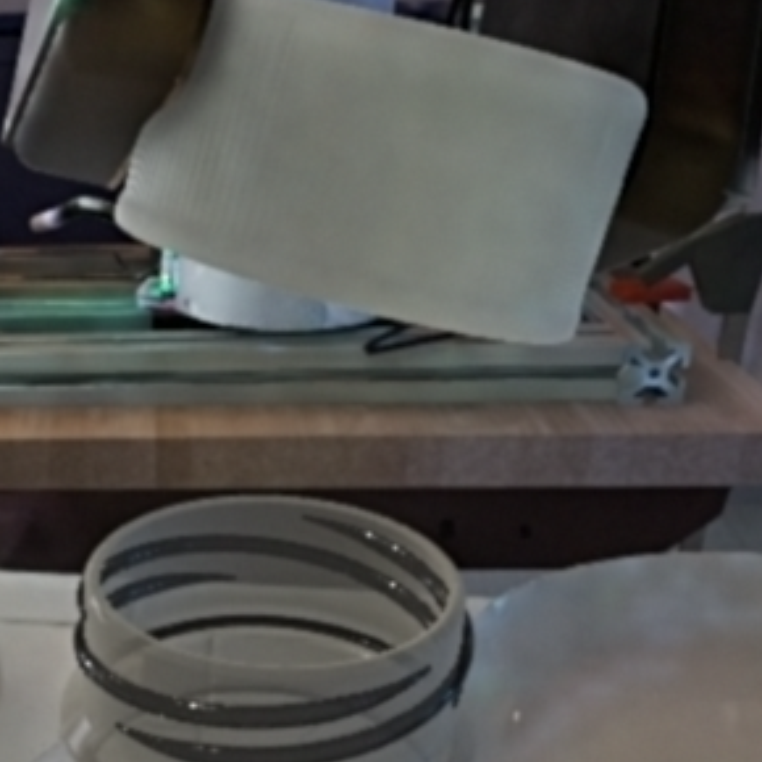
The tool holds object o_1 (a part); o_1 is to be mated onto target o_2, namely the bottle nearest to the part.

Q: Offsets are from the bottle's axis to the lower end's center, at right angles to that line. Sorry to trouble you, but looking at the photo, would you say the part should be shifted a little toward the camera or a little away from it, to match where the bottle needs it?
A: away
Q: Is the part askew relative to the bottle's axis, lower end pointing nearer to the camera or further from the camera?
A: nearer
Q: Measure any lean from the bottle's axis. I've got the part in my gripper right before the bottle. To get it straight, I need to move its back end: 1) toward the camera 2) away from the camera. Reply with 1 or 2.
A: 1
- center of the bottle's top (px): [271, 571]
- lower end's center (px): [337, 275]
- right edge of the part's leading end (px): [568, 333]
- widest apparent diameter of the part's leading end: 471 px
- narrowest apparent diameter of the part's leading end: 54 px
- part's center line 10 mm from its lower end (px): [392, 91]
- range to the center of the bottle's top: 8.5 cm
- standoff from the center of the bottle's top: 20 mm
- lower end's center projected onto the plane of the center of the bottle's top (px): [318, 582]
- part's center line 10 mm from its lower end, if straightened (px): [349, 88]
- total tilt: 16°
